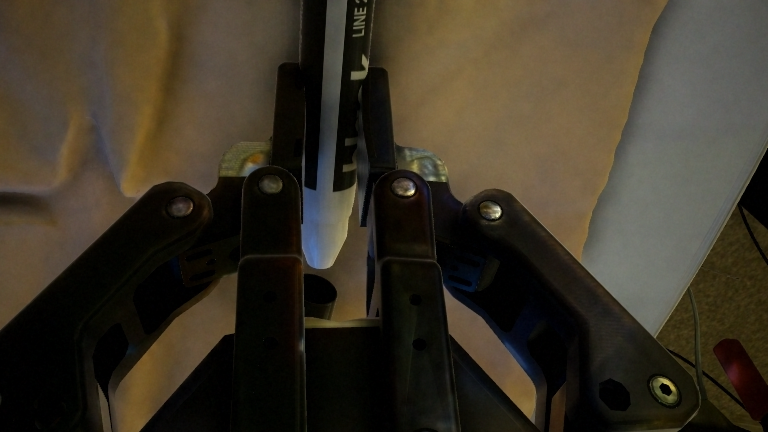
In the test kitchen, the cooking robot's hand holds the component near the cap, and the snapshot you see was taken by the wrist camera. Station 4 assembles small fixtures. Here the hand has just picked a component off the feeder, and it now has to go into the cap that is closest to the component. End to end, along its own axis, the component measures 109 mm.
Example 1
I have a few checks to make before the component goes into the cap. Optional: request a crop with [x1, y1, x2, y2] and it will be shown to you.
[190, 100, 460, 370]
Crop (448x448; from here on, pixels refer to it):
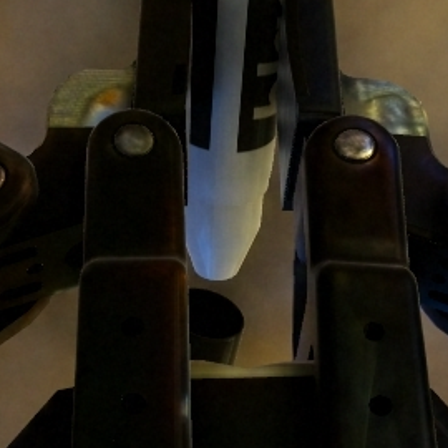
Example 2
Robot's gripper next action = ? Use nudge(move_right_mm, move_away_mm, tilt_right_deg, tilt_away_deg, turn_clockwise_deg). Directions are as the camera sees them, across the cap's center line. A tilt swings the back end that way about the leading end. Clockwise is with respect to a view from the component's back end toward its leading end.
nudge(1.0, 6.1, 13, 3, 0)
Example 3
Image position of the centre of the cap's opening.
(205, 313)
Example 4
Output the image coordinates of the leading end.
(216, 267)
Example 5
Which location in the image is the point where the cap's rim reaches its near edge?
(197, 335)
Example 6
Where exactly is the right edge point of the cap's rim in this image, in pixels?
(242, 325)
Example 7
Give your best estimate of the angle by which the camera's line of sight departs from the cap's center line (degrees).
54.2
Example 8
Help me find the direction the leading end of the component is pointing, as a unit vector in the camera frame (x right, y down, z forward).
[-0.11, 0.85, 0.52]
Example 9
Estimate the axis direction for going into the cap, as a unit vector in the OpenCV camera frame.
[-0.32, 0.82, 0.47]
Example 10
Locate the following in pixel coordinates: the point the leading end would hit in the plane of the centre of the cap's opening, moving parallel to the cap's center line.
(194, 329)
